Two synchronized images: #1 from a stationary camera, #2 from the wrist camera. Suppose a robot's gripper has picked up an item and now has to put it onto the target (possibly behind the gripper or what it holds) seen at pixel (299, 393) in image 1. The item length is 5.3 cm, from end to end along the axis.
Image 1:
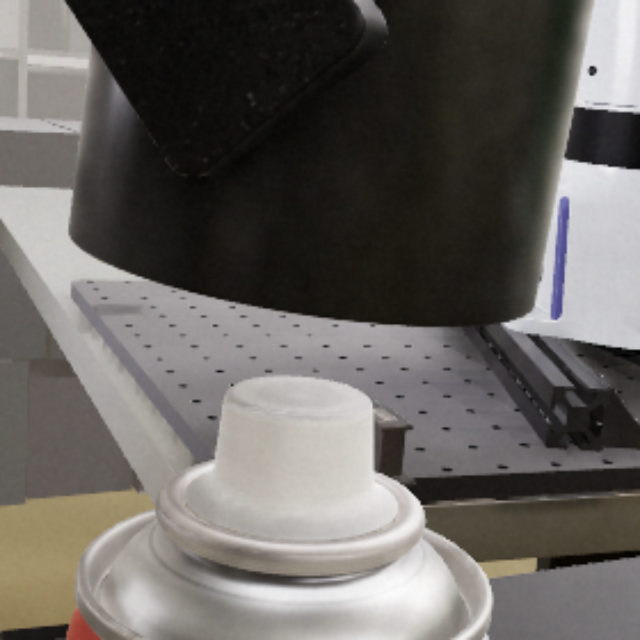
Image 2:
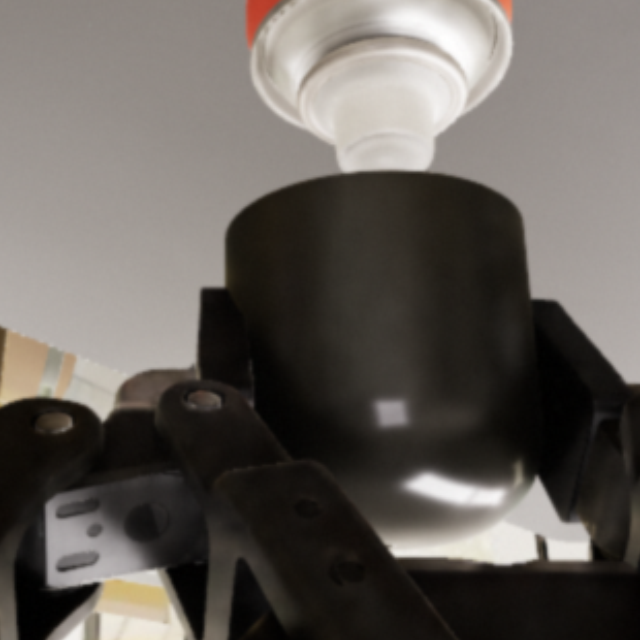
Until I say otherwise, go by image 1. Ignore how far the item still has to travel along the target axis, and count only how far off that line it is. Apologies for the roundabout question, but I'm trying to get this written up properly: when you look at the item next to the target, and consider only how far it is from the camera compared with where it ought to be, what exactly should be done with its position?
Move it farther from the camera
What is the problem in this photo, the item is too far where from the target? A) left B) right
A
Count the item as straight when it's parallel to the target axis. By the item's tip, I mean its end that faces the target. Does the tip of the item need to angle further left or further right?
Further right
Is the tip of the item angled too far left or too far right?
Too far left
